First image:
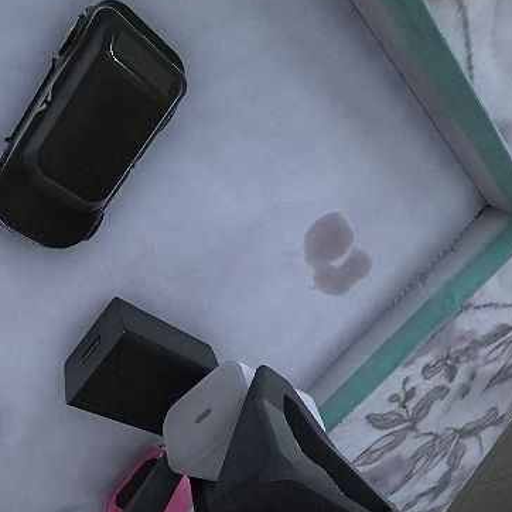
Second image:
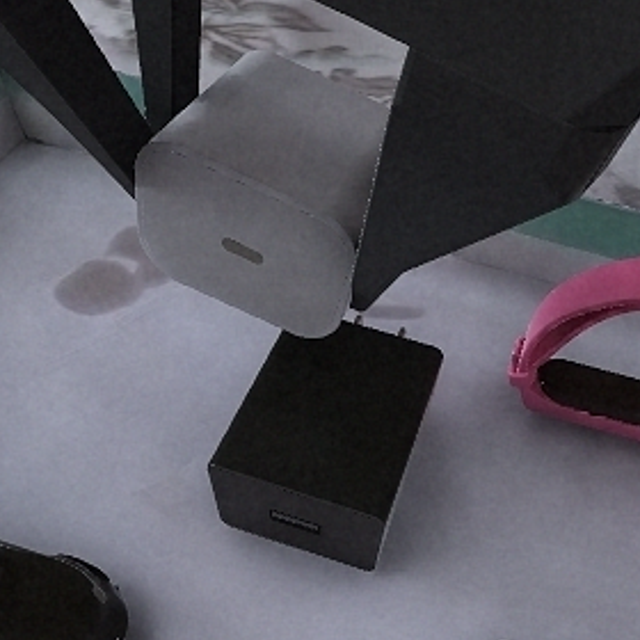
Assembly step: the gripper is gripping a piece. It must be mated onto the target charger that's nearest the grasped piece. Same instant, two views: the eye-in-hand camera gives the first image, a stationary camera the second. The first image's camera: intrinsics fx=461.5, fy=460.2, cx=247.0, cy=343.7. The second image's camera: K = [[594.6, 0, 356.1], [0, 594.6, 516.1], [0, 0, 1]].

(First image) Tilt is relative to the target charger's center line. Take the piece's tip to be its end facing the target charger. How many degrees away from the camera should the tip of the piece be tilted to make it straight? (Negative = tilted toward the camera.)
10°

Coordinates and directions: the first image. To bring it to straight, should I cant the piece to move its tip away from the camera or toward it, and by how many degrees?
Tip away from the camera, 10°

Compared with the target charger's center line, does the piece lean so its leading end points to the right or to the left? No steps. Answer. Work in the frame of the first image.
Right

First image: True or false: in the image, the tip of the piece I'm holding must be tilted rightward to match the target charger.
False
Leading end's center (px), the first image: x=235, y=399
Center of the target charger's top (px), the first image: x=150, y=393
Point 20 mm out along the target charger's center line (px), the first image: x=159, y=427
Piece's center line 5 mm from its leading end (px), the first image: x=238, y=410
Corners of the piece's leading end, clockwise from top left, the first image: x=166, y=410, x=228, y=356, x=299, y=390, x=240, y=434
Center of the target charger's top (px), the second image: x=334, y=400
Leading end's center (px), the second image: x=274, y=253
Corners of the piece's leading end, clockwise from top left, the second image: x=240, y=175, x=372, y=236, x=314, y=344, x=156, y=273
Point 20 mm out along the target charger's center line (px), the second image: x=337, y=335
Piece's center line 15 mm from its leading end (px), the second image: x=285, y=191
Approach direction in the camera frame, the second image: [-0.07, 0.48, 0.87]
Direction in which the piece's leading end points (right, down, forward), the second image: [-0.26, 0.47, 0.84]
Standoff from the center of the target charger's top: 17.0 mm
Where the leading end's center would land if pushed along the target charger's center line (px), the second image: x=277, y=312
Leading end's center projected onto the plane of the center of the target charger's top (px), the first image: x=223, y=373

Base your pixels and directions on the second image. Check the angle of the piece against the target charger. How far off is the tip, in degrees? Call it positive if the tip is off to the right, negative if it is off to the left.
-11°

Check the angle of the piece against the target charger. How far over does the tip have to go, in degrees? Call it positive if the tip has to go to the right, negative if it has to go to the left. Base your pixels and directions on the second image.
+11°
